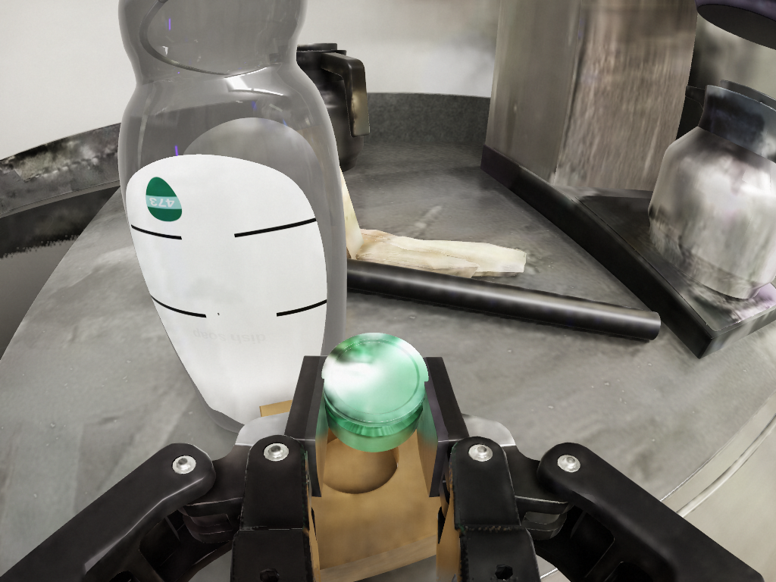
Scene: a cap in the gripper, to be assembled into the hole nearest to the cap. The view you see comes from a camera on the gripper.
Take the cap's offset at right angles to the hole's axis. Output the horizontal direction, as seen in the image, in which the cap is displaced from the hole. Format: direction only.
right

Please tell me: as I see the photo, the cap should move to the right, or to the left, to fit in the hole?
To the left

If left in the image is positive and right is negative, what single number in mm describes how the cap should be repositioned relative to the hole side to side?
+6.4 mm

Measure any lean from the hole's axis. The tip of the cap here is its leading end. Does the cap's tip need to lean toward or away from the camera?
It needs to lean toward the camera.

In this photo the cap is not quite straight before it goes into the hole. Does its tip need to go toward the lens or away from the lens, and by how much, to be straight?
Toward the lens, 10°
